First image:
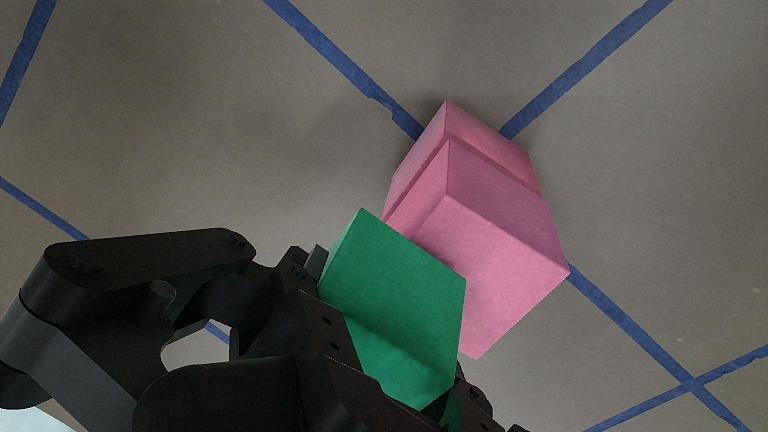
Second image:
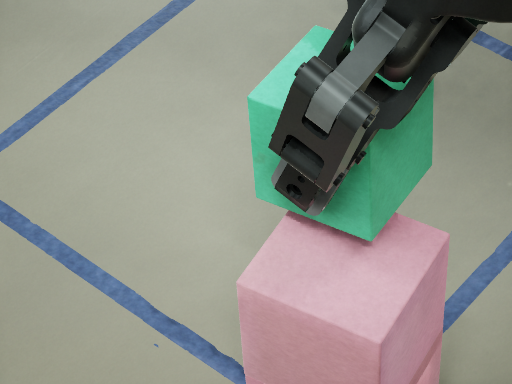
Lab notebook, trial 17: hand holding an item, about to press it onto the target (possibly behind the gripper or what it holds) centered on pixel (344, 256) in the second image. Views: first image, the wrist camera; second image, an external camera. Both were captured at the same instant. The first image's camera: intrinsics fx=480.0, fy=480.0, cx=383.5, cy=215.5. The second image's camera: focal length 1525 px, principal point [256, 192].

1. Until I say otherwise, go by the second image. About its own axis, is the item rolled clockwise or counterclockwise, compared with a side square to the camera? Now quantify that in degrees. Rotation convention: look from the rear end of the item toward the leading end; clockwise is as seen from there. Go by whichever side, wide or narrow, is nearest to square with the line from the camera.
clockwise, 31°
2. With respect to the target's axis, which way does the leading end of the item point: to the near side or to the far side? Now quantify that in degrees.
near side, 5°
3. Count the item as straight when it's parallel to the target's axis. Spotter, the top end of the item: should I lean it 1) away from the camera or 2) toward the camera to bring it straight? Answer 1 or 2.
2
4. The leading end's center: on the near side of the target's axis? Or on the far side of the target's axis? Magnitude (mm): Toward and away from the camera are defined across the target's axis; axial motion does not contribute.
far side, 32.4 mm
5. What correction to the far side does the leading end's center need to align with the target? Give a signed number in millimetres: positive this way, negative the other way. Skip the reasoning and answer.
-32.4
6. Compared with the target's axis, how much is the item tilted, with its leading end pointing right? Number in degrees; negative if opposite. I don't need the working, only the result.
1
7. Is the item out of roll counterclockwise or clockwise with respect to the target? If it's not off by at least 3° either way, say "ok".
ok
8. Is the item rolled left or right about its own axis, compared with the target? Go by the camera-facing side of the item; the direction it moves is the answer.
left
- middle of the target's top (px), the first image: [462, 286]
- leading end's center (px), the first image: [379, 283]
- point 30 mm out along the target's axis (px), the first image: [462, 340]
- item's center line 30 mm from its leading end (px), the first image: [358, 337]
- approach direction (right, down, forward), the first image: [0.14, -0.49, 0.86]
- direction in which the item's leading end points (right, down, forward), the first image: [0.22, -0.50, 0.84]
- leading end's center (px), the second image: [344, 181]
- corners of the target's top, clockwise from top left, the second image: [310, 177], [451, 232], [381, 344], [234, 281]
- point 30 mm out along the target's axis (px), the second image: [344, 202]
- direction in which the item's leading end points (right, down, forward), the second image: [0.06, 0.73, 0.68]
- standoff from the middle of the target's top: 5.4 mm
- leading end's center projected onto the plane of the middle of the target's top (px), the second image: [344, 191]
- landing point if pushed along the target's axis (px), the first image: [381, 274]
